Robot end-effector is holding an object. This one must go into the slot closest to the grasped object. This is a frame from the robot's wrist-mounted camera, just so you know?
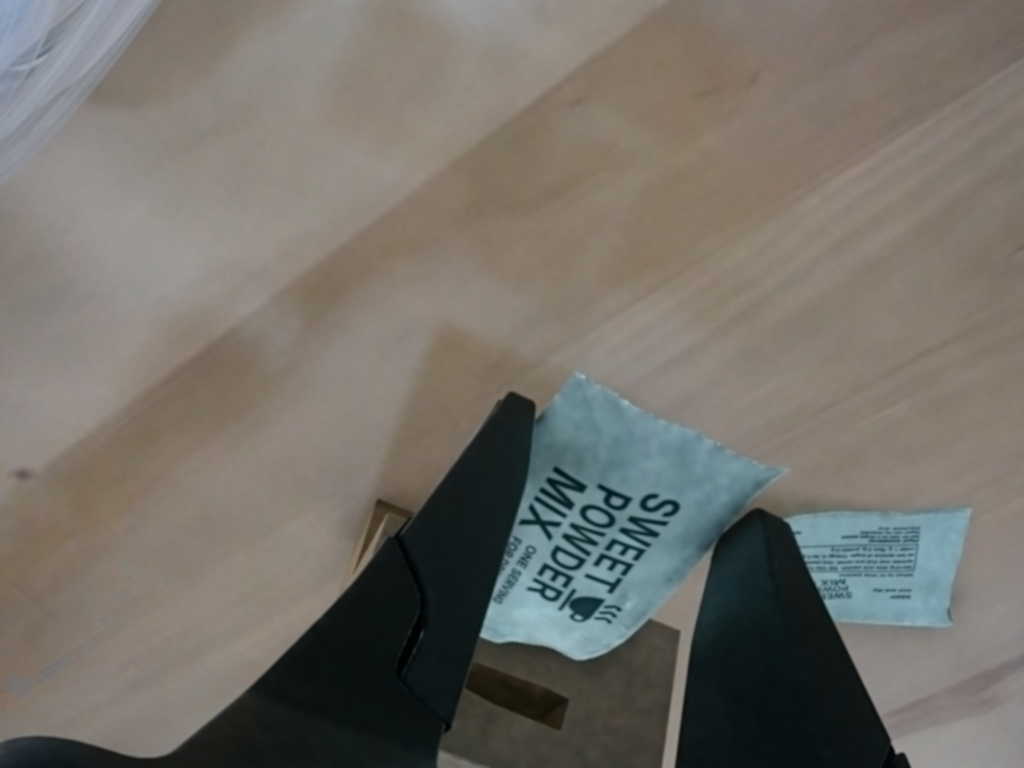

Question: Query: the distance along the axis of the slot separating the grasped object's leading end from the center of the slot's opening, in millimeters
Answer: 15.9
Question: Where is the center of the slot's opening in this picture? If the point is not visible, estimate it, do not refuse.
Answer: (480, 679)
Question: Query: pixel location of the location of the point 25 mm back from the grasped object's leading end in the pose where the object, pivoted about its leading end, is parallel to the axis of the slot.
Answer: (542, 575)
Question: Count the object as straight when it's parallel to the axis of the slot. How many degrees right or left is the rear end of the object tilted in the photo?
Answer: 6° right.
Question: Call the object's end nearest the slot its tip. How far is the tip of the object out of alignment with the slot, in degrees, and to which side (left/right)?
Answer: 6 degrees, left
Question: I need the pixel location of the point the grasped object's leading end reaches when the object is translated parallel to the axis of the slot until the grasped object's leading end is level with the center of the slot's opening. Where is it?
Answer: (459, 660)
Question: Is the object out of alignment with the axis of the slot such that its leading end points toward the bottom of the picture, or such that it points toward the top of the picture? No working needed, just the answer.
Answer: Down
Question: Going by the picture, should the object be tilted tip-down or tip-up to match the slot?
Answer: tip-up
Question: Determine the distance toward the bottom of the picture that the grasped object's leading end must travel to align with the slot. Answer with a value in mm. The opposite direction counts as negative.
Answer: +3.0
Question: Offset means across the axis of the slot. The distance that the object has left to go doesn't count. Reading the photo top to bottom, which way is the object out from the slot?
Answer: Toward the top
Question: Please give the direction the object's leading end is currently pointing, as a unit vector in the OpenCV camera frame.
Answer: [-0.43, 0.60, 0.67]
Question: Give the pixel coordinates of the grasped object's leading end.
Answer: (487, 631)
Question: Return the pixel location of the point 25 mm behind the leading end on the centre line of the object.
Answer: (558, 559)
